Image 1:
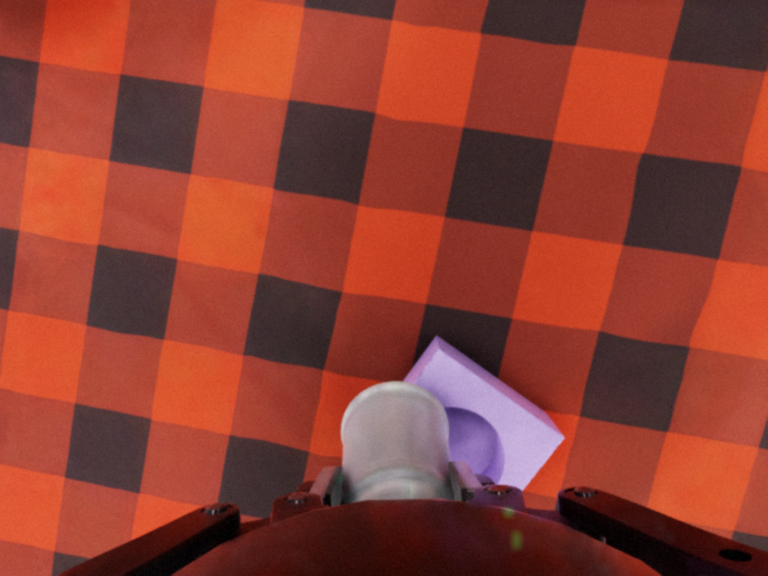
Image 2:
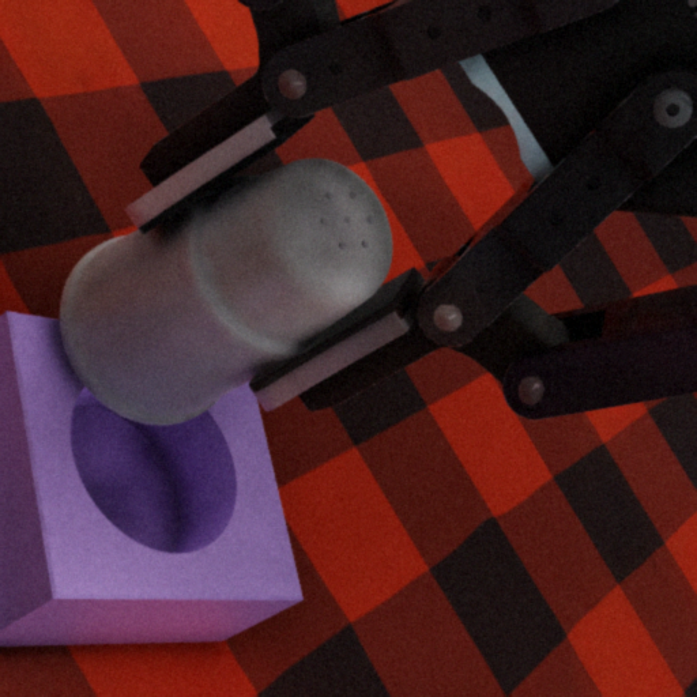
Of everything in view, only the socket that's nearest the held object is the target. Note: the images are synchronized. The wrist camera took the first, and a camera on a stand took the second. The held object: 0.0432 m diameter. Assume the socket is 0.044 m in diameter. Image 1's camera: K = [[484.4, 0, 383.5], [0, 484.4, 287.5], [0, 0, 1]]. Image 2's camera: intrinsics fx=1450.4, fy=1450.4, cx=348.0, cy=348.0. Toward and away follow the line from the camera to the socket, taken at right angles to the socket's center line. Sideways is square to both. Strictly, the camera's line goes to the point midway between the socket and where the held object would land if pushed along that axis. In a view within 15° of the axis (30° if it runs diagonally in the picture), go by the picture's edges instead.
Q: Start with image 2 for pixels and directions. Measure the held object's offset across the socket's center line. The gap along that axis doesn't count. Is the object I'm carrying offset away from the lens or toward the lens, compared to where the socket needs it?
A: It's offset away from the lens.
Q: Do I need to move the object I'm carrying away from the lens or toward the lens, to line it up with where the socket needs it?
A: I need to move it toward the lens.
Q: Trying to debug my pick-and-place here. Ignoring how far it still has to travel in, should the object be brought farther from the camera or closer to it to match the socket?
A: Closer
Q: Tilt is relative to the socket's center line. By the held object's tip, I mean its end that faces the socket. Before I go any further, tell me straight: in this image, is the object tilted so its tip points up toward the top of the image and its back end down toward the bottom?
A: Yes
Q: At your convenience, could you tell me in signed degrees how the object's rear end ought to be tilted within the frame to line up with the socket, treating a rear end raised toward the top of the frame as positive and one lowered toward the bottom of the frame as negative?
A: +5°
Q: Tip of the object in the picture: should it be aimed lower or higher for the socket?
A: lower
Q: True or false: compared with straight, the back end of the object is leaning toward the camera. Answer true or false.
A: true
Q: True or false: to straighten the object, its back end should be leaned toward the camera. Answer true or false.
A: false
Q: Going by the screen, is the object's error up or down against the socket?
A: The error is up on the screen.
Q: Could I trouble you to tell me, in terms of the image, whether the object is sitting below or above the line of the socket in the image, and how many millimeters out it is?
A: Above, 23.6 mm
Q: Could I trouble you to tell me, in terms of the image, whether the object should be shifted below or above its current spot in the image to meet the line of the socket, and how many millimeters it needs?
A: Below, 23.6 mm
